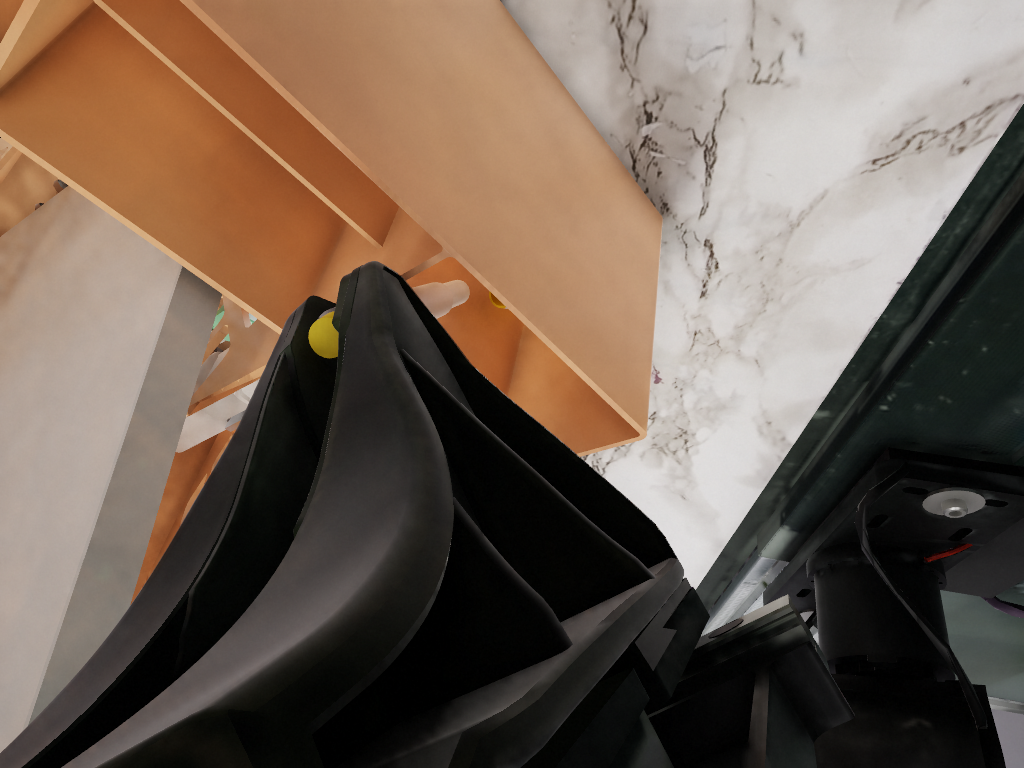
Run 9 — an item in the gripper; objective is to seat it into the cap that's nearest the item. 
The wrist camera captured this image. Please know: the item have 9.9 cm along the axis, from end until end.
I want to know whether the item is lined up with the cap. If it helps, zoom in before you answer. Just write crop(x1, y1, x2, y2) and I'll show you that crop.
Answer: crop(360, 180, 540, 360)
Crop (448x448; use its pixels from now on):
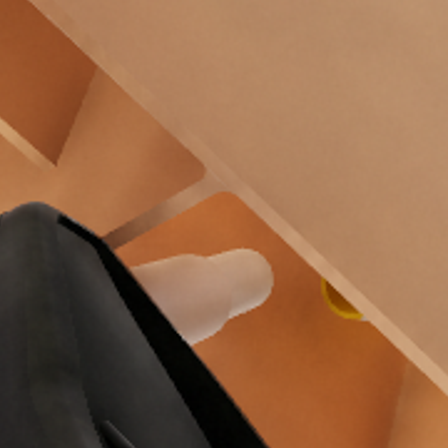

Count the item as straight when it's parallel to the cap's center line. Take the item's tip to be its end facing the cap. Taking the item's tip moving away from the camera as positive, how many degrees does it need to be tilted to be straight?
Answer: -15.8°

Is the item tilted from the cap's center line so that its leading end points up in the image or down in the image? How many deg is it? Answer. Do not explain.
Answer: Up, 4.7°

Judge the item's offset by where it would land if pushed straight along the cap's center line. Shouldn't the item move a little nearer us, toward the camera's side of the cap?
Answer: Yes

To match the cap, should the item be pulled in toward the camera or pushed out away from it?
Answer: Pulled in
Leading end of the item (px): (243, 278)
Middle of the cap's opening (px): (352, 283)
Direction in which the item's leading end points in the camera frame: [0.15, -0.21, 0.97]
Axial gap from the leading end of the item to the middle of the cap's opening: 25.1 mm
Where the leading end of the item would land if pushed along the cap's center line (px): (331, 279)
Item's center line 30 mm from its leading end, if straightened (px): (111, 277)
